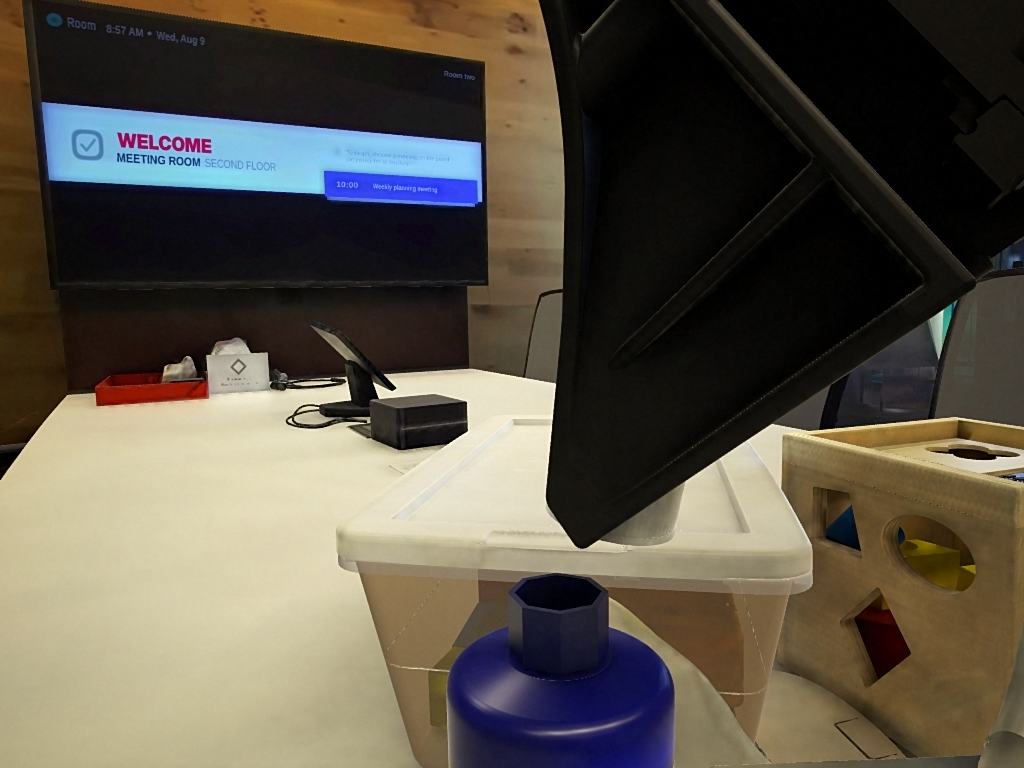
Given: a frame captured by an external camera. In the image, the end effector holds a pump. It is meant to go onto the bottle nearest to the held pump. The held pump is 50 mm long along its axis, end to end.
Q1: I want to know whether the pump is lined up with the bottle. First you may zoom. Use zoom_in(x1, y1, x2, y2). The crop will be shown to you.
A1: zoom_in(400, 400, 730, 730)
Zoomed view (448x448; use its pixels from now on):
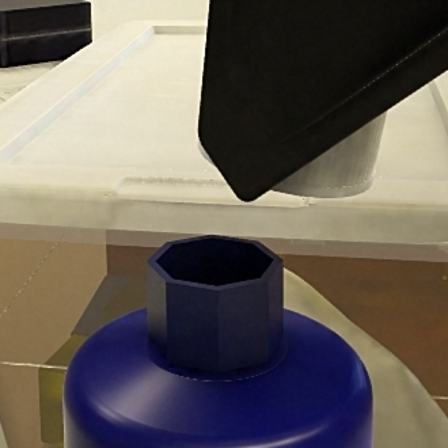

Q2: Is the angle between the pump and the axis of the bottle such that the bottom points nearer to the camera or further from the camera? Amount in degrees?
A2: further, 3.3°

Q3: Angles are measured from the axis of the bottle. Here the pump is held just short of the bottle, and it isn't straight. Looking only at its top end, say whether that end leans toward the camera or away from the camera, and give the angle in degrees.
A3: Toward the camera, 3.3°

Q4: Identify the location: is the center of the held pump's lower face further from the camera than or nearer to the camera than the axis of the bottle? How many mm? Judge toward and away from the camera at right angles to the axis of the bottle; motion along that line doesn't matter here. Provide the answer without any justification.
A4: nearer, 2.4 mm

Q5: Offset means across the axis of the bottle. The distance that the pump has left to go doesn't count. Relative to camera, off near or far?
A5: Near

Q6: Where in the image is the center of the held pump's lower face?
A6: (284, 160)

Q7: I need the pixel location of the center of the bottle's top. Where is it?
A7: (214, 260)

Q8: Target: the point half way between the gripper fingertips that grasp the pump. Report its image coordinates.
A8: (253, 144)

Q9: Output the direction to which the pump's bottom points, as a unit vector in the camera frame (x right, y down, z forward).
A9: [-0.16, 0.97, 0.18]

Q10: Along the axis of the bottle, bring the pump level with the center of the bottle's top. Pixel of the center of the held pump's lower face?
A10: (284, 268)
